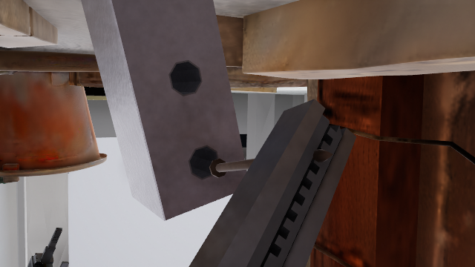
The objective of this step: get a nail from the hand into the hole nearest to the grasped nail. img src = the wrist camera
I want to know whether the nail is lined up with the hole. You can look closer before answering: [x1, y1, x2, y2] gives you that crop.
[170, 120, 280, 230]
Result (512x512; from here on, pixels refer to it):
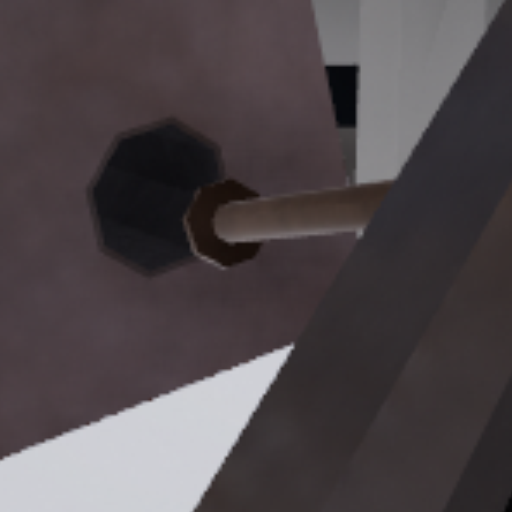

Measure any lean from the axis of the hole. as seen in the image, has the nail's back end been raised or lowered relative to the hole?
it's been raised.

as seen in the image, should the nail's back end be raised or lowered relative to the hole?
it should be lowered.

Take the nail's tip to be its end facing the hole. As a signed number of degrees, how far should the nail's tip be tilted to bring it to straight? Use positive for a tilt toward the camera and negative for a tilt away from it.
+8°

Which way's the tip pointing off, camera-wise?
Away from the camera.
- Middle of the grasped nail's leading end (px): (223, 223)
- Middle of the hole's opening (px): (160, 197)
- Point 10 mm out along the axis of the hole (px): (218, 216)
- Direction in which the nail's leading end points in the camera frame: [-0.44, 0.12, 0.89]
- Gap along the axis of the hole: 12.1 mm
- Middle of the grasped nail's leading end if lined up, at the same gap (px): (231, 221)
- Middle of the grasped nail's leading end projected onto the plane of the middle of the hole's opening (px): (153, 199)
